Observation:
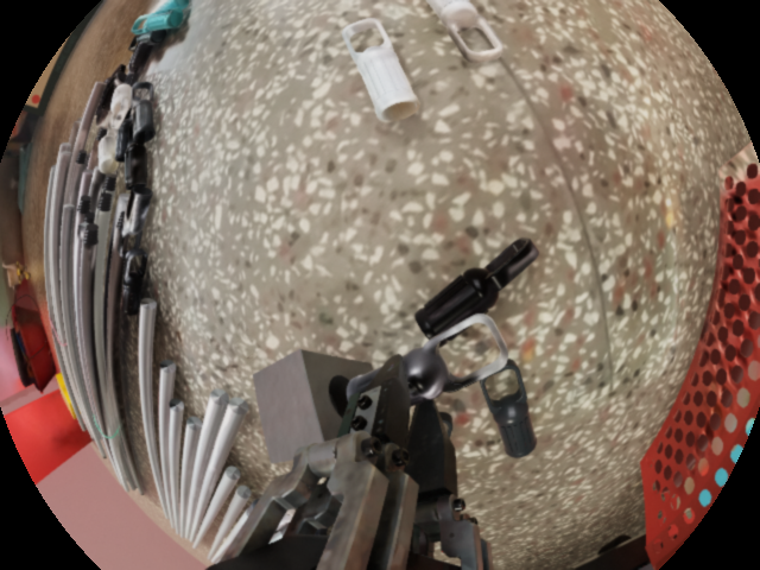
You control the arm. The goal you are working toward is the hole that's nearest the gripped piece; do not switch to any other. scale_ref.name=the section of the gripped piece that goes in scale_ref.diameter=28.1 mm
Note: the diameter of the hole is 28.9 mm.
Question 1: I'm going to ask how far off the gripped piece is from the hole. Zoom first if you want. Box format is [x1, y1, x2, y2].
[280, 230, 530, 480]
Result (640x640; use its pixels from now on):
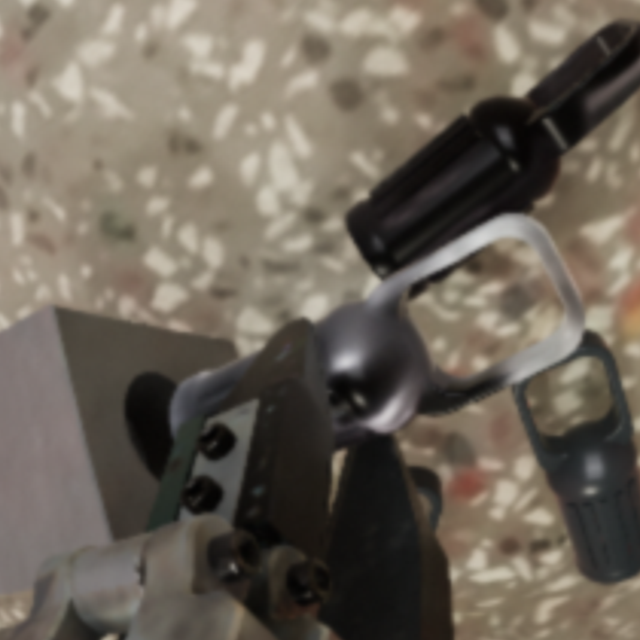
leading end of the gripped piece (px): [211, 436]
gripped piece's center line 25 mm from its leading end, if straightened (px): [310, 395]
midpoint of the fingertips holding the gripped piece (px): [335, 375]
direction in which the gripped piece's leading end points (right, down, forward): [-0.79, 0.51, 0.34]
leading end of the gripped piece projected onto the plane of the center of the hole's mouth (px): [180, 448]

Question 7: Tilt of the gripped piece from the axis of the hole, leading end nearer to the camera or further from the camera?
further

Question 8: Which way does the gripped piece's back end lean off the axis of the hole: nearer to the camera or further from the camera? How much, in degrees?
nearer, 4 degrees
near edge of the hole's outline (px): [132, 443]
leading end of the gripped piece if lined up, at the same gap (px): [199, 417]

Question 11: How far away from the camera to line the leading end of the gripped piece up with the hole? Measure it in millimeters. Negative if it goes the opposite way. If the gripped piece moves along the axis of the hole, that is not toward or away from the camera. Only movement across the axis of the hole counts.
-1.9

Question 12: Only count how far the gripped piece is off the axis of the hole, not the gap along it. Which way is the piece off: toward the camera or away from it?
Away from the camera, 1.9 mm.
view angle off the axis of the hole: 57 degrees
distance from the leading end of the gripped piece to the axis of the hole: 5.2 mm
